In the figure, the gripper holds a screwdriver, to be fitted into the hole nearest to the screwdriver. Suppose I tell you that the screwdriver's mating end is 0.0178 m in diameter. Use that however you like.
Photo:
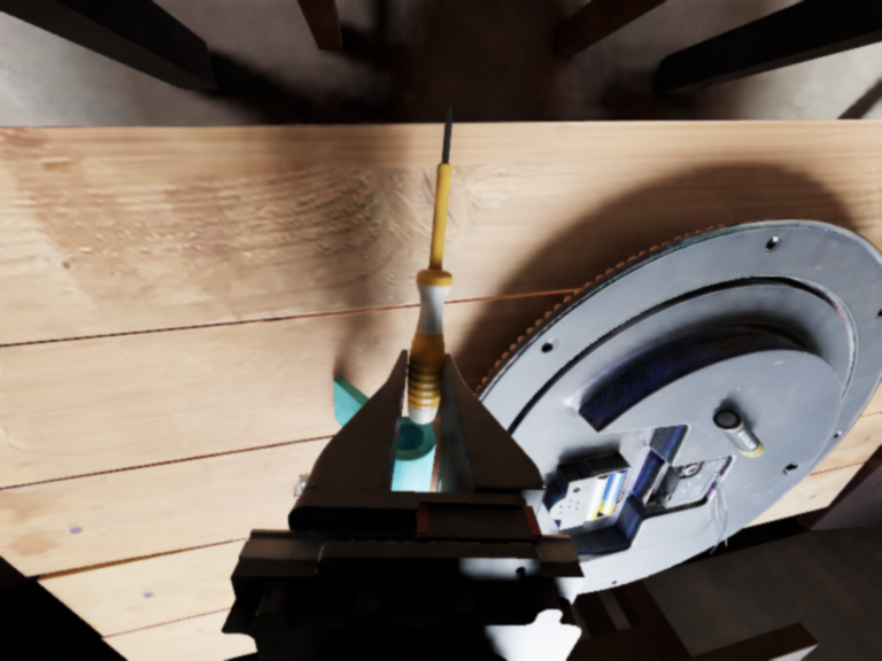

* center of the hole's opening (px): x=406, y=436
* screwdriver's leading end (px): x=421, y=418
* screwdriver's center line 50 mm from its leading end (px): x=429, y=326
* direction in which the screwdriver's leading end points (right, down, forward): [-0.10, 0.95, 0.29]
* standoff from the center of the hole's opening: 9.0 mm
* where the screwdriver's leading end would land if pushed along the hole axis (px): x=419, y=431
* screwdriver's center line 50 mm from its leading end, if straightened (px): x=430, y=332
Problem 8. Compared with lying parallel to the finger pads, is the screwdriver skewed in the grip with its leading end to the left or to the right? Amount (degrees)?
right, 1.0°
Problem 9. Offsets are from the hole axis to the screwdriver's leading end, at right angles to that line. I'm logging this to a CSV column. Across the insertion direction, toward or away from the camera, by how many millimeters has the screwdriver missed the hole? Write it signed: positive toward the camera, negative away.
-4.1
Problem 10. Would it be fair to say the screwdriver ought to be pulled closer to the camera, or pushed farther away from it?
pulled
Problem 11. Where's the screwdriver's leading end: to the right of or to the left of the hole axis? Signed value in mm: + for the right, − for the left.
6.6
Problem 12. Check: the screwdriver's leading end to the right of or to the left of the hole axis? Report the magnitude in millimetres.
right, 6.6 mm
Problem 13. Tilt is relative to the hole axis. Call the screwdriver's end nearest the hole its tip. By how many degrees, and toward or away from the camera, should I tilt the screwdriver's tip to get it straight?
8.5 degrees, away from the camera.
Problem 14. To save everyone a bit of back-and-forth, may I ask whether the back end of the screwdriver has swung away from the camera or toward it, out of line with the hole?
Away
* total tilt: 8.5°
